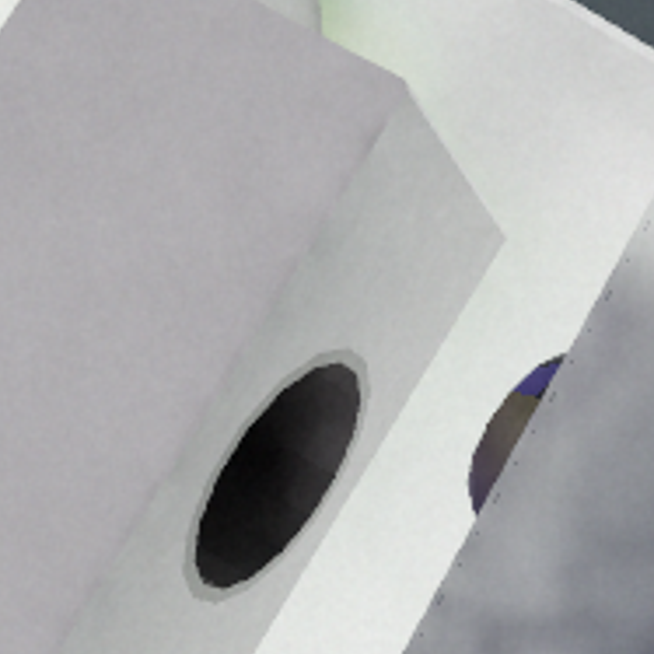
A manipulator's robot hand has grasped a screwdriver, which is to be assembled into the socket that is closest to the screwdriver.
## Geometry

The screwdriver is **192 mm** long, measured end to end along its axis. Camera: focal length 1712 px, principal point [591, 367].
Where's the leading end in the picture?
[525, 430]
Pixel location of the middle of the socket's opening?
[281, 476]
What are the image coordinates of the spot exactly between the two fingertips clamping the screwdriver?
[643, 488]
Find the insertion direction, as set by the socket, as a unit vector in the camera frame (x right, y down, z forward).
[-0.85, -0.47, 0.24]
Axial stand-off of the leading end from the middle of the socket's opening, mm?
21.8 mm
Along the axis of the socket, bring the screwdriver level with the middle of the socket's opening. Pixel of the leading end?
[356, 334]
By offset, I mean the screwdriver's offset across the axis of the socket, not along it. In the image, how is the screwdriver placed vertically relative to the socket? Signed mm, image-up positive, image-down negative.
+17.5 mm
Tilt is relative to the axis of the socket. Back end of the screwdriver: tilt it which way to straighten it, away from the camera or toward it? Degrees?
Away from the camera, 7°
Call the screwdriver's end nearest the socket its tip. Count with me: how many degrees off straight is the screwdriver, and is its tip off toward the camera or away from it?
7 degrees, away from the camera.
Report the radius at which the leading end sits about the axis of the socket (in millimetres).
17.8
